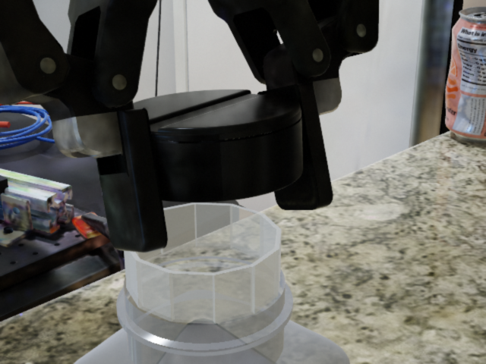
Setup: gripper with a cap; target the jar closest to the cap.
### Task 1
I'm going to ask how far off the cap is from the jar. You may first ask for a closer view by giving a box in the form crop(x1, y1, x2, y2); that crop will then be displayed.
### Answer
crop(40, 20, 330, 310)
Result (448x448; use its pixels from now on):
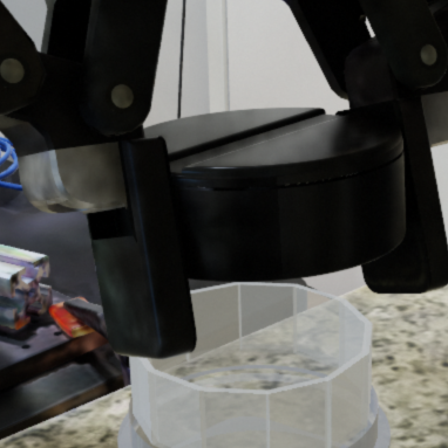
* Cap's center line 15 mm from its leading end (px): [261, 162]
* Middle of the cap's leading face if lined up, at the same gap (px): [249, 249]
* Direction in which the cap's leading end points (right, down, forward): [0.05, 0.95, 0.30]
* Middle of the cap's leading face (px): [266, 238]
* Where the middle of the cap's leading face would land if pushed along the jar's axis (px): [267, 320]
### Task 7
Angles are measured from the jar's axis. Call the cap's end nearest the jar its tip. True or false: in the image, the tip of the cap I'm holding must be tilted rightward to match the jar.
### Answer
False
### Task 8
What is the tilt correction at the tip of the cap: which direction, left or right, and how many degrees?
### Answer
Left, 2.4°
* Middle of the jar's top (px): [251, 332]
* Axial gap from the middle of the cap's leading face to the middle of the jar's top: 17.5 mm
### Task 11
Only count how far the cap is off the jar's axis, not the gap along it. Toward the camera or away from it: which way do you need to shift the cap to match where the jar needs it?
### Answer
Toward
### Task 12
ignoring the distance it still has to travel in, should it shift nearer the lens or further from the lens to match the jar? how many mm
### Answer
nearer the lens, 5.2 mm
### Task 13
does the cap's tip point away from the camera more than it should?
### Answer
no
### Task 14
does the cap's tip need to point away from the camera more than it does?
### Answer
yes
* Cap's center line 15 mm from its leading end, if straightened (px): [265, 164]
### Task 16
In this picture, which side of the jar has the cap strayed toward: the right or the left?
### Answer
It has strayed toward the right.
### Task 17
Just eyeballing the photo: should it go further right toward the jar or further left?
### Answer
It should go further left.
